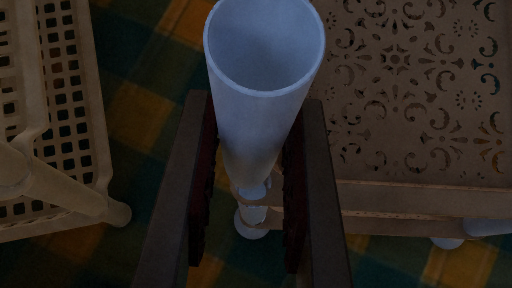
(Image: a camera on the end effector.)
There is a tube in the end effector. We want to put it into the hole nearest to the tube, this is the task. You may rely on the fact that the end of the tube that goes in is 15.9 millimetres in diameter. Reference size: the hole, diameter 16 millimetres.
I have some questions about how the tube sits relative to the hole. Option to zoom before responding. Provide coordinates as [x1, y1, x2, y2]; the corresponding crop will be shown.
[190, 120, 290, 220]
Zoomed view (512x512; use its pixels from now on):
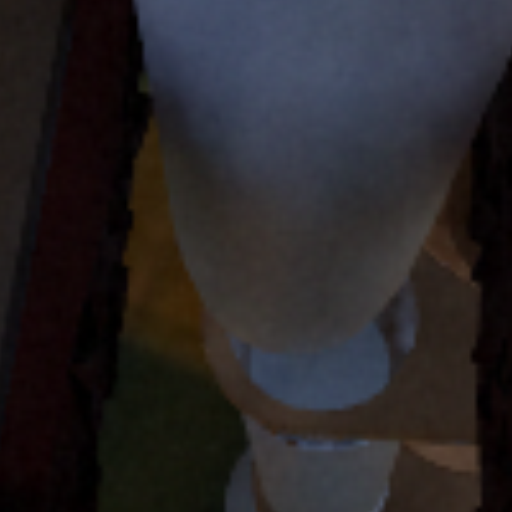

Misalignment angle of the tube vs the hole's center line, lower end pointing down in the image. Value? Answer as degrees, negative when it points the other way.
-1
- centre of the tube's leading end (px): (293, 254)
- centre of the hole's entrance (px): (322, 315)
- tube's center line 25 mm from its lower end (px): (302, 192)
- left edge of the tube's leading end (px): (190, 253)
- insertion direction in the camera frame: [-0.02, 0.23, 0.97]
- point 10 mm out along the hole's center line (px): (323, 295)

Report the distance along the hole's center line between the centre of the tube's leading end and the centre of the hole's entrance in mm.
Hard to tell when looking along the axis: roughly 18 to 41 mm. A look from the side would settle it.
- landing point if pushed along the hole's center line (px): (292, 321)
